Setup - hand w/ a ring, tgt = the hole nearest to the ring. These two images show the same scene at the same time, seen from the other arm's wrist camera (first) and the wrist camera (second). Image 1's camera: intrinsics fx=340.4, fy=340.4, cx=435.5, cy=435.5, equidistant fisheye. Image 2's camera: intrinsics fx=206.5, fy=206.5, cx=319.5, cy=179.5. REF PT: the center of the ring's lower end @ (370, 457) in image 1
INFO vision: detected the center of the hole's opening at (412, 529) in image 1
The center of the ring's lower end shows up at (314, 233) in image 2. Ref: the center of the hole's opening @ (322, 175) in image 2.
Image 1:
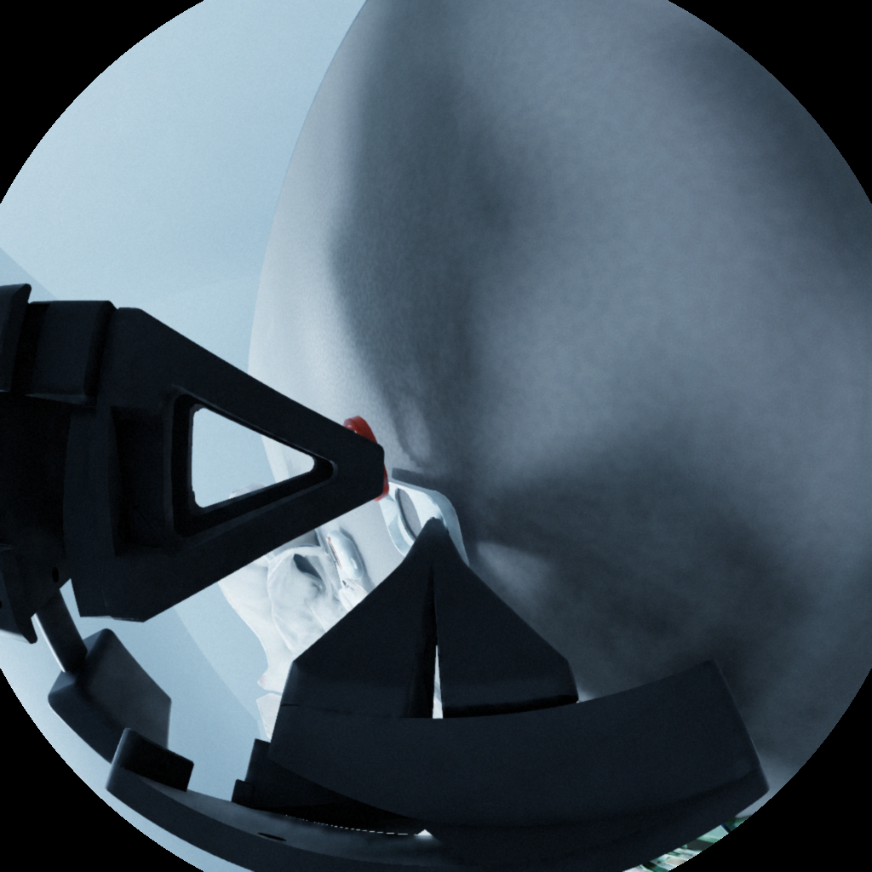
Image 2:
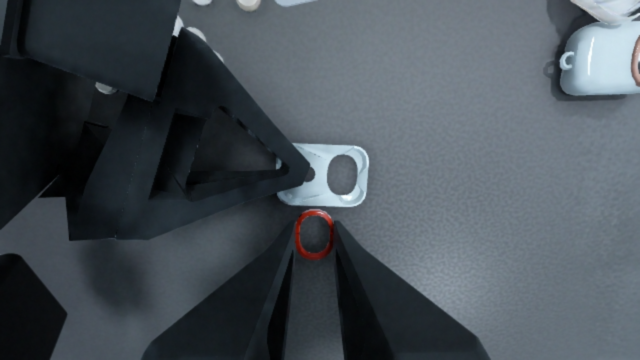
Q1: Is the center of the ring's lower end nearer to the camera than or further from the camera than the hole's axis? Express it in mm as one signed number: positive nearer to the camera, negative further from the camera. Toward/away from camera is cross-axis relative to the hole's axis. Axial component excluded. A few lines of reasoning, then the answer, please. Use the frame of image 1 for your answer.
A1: Leading end at (370, 457), hole at (412, 529)
Gap along the axis ≈ 8.9 mm
Pushed straight in, it lands at (393, 448)
Its miss has a component of 14.3 px nearer to the camera
Scale that way ≈ 1.07 px/mm
Offset = 14.3 / 1.07 = 13.4 mm
Answer: +13.4
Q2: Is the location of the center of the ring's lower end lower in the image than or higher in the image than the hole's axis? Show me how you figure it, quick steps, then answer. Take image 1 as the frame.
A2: Leading end at (370, 457), hole at (412, 529)
Gap along the axis ≈ 8.9 mm
Pushed straight in, it lands at (393, 448)
Its miss has a component of 81.9 px toward the top of the picture
Scale that way ≈ 2.85 px/mm
Offset = 81.9 / 2.85 = 28.7 mm
Answer: Higher
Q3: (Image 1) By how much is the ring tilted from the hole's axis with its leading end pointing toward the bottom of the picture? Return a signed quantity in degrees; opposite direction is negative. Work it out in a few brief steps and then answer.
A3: Leading end at (370, 457)
10 mm back along its center line: (342, 467)
If it were straight, that would be at (342, 467)
The difference has a component of 0.7 px toward the bottom of the picture
At about 3.16 px/mm, that's 0.7 / 3.16 = 0.2 mm
Its rear end leans asin(0.2 / 10) = 1° that way, so its leading end points toward the top of the picture
Answer: -1
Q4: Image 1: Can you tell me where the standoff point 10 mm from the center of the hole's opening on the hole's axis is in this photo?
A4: (389, 540)
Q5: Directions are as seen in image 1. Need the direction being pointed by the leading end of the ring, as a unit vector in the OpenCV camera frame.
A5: [0.80, -0.31, 0.51]
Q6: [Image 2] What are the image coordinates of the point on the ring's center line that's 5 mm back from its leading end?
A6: (314, 237)
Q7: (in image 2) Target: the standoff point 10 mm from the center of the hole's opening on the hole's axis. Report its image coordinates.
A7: (323, 178)
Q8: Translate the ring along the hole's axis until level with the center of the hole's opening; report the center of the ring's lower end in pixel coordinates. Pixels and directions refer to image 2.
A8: (314, 227)
